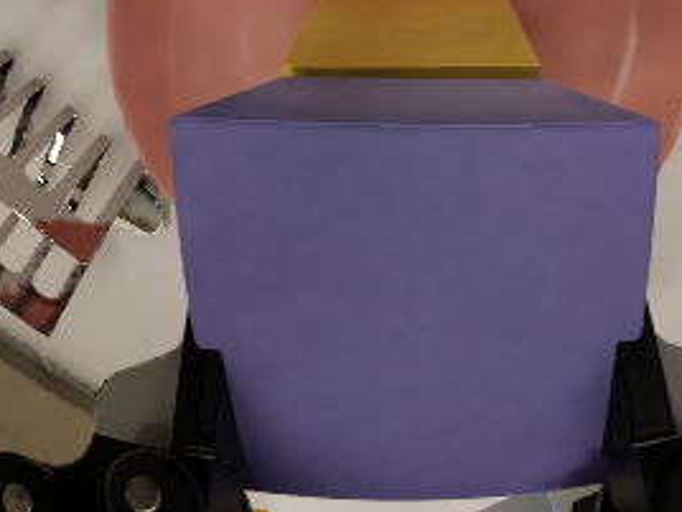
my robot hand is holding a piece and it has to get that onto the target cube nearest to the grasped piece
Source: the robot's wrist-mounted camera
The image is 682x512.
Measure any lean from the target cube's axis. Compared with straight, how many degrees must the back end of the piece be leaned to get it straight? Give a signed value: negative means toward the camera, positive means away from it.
+21°
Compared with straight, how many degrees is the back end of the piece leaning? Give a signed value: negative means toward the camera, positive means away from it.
-21°
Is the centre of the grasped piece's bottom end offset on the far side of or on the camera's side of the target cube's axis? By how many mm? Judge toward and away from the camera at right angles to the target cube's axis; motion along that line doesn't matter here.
camera's side, 1 mm
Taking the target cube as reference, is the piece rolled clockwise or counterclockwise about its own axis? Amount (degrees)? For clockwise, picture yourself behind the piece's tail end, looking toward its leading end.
clockwise, 1 deg
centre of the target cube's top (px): (412,177)
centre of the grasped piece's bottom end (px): (414,207)
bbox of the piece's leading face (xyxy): [281, 75, 547, 316]
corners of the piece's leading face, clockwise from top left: (281,75), (547,79), (537,315), (295,316)
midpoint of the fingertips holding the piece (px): (414,221)
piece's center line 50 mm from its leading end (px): (417,314)
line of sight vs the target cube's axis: 36 deg
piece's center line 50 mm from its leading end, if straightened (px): (420,399)
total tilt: 21 deg
